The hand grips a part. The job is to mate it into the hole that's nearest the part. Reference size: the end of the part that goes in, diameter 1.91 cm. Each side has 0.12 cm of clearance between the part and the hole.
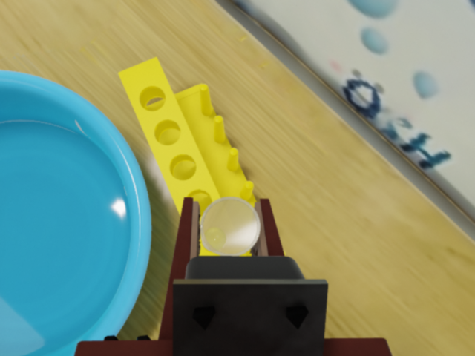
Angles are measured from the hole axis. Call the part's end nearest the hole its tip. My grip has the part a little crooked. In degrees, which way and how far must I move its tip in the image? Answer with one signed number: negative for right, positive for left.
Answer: -3.0°

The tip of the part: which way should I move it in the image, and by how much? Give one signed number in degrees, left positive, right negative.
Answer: -3.0°
